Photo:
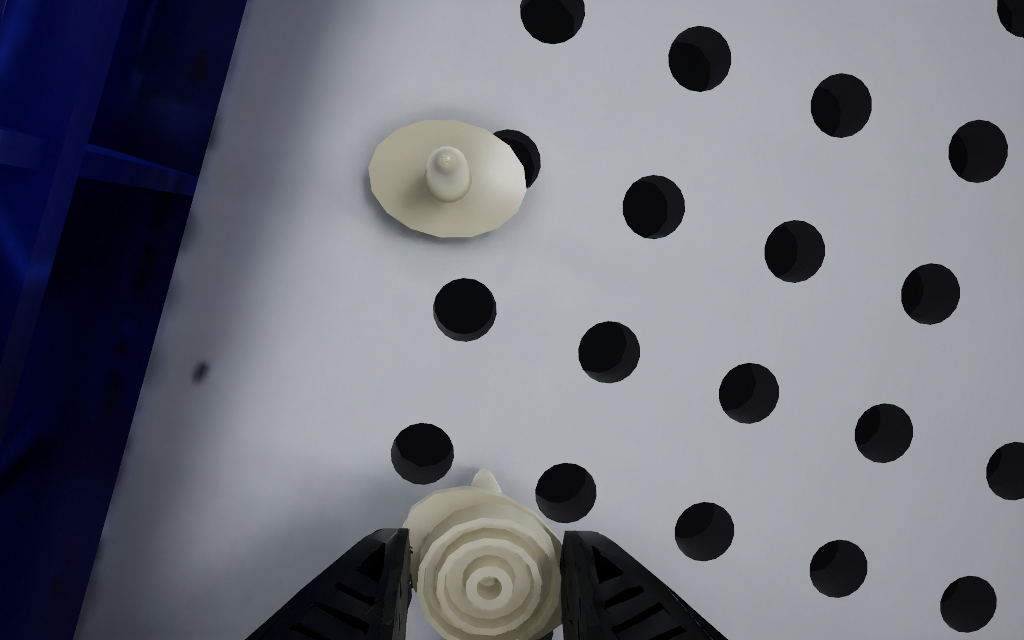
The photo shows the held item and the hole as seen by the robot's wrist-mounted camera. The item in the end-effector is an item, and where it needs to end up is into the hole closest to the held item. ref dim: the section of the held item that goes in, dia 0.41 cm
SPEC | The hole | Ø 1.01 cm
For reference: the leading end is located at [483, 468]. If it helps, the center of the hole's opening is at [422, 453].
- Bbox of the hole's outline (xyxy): [391, 422, 453, 484]
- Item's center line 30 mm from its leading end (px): [487, 554]
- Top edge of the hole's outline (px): [422, 422]
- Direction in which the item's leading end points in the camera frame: [-0.05, -0.19, 0.98]
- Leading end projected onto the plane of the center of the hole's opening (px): [482, 464]
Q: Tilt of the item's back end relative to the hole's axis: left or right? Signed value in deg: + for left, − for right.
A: 1.1
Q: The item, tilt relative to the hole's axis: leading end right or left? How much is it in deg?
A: Right, 1.1°
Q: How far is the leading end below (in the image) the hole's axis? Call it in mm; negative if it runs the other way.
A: 1.9
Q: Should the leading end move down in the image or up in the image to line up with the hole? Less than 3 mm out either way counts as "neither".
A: neither
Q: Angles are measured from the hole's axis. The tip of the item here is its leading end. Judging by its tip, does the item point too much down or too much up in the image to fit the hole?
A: up
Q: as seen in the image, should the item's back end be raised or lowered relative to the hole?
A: it should be raised.
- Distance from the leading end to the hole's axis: 10.0 mm
